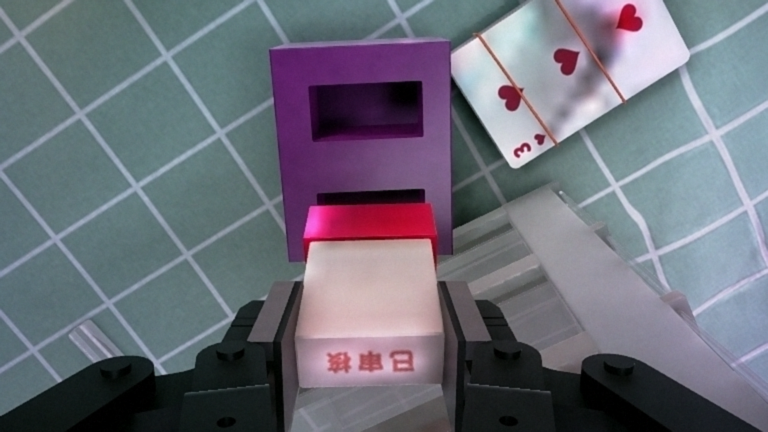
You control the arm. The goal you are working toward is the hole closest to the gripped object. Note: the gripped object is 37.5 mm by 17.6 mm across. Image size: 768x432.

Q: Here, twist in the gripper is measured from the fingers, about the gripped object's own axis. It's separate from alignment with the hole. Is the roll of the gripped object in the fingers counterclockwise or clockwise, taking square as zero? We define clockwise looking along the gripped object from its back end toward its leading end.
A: Counterclockwise
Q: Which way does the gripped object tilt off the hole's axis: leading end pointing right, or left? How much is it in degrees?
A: 0°
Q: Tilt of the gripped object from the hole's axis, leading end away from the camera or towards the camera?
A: Towards
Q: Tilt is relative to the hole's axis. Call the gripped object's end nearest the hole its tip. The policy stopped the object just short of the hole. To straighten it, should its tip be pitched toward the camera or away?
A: Its tip should be pitched away from the camera.
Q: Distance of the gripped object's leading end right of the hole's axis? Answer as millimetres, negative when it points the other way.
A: -0.2
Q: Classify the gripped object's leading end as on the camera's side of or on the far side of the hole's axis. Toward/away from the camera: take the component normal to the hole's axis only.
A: Camera's side
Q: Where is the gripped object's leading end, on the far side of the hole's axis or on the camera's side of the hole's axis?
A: Camera's side
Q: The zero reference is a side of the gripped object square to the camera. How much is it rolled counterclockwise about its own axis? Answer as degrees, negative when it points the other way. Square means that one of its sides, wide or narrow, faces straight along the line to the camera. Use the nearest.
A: +2
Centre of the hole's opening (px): (371, 216)
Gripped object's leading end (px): (371, 229)
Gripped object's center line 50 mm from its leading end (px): (370, 324)
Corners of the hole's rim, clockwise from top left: (316, 193), (424, 188), (426, 239), (320, 244)
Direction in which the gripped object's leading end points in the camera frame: [-0.01, -0.45, 0.89]
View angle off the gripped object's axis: 28°
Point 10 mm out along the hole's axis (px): (371, 225)
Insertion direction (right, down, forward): [-0.01, -0.30, 0.95]
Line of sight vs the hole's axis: 17°
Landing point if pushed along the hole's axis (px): (371, 198)
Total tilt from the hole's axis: 9°
